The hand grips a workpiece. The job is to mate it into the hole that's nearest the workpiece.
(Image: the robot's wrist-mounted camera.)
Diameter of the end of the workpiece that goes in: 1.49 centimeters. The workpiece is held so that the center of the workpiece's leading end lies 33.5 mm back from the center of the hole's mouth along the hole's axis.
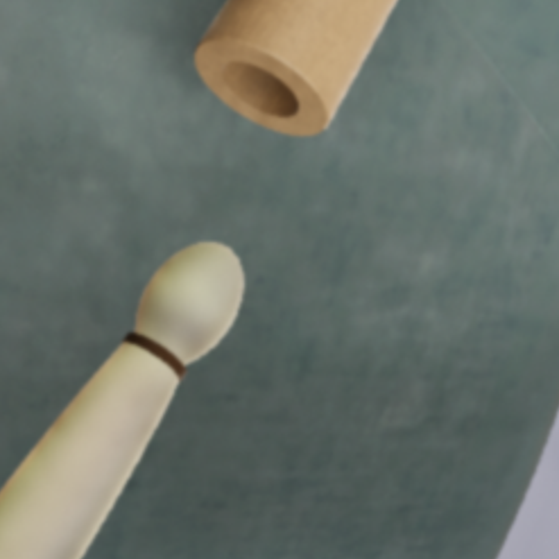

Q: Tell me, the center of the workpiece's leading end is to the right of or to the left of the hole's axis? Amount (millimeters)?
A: Right, 9 mm
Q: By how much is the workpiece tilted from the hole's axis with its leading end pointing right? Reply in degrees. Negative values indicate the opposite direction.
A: 3
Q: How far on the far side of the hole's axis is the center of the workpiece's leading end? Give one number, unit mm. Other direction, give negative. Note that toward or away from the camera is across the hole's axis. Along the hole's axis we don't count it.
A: -10
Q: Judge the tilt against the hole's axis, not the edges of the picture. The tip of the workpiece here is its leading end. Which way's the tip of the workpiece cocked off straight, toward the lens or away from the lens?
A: Away
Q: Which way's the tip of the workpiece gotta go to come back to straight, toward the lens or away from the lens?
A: Toward
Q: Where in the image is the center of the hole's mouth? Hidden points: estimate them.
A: (260, 89)
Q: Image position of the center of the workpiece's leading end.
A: (226, 248)
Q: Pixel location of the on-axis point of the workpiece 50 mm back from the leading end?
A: (57, 500)
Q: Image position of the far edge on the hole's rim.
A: (251, 106)
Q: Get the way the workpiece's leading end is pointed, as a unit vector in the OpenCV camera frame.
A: [0.52, -0.73, 0.44]
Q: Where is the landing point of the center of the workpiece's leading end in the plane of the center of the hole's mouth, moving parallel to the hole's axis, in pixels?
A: (315, 93)
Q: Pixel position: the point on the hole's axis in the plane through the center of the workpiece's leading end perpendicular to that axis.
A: (171, 236)
